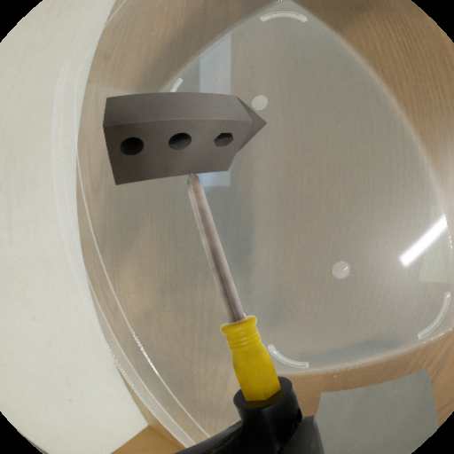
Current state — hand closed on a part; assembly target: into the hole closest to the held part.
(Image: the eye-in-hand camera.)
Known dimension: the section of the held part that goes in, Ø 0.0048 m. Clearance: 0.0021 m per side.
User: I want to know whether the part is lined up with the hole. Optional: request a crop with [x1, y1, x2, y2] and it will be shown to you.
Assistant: [140, 90, 320, 270]
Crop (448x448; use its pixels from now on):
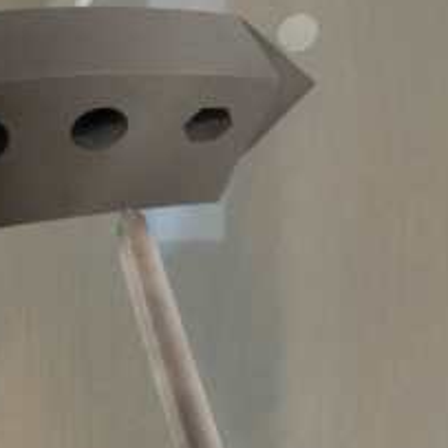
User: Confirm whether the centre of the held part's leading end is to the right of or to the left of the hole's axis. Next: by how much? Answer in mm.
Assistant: right, 0.4 mm
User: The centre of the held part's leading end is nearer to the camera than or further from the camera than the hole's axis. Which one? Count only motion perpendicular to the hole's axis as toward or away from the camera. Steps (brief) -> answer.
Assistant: Leading end at (124, 204), hole at (99, 129)
Gap along the axis ≈ 16.7 mm
Pushed straight in, it lands at (99, 122)
Its miss has a component of 7.0 px nearer to the camera
Scale that way ≈ 4.52 px/mm
Offset = 7.0 / 4.52 = 1.5 mm
=> nearer
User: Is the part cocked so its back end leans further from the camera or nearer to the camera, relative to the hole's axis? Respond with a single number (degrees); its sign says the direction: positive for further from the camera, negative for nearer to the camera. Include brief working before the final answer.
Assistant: Leading end at (124, 204)
30 mm back along its center line: (189, 418)
If it were straight, that would be at (192, 417)
The difference has a component of 0.5 px further from the camera
At about 1.7 px/mm, that's 0.5 / 1.7 = 0.3 mm
Its back end leans asin(0.3 / 30) = 1° that way, so its leading end points nearer to the camera
=> 1
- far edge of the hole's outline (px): (105, 148)
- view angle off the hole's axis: 45°
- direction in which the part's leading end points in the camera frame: [-0.31, -0.90, 0.31]
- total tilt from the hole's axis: 1°
